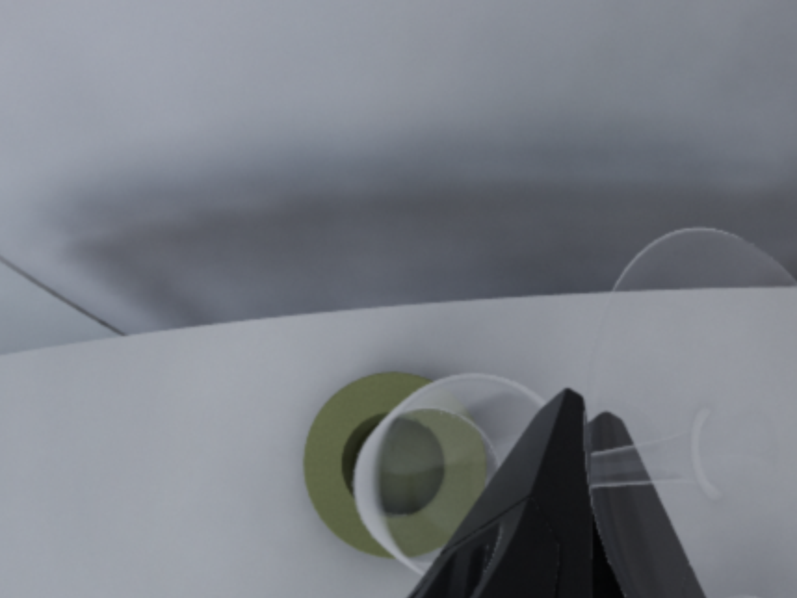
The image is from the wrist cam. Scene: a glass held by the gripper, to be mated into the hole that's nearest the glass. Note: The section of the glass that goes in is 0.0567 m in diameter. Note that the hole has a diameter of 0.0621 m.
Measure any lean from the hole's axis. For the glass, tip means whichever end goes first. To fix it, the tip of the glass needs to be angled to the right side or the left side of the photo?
It needs to be angled to the right side.
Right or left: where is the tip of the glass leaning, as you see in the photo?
left
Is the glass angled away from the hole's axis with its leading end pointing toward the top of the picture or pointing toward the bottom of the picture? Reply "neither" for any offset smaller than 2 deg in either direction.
down
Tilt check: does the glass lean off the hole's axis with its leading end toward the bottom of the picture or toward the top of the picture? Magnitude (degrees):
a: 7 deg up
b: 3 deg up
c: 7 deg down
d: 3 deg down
d
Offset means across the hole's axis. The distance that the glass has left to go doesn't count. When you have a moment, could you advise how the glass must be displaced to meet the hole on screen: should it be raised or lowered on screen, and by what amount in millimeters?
Raised, 9 mm
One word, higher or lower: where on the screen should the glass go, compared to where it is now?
higher
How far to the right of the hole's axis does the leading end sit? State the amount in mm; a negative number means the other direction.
32
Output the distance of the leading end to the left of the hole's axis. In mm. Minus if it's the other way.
-32
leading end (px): [430, 485]
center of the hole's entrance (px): [392, 464]
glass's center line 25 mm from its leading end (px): [455, 483]
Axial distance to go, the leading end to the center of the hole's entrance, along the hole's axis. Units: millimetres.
Hard to tell when looking along the axis: probably 96 to 127 mm. A side view would settle it.
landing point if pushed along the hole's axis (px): [445, 483]
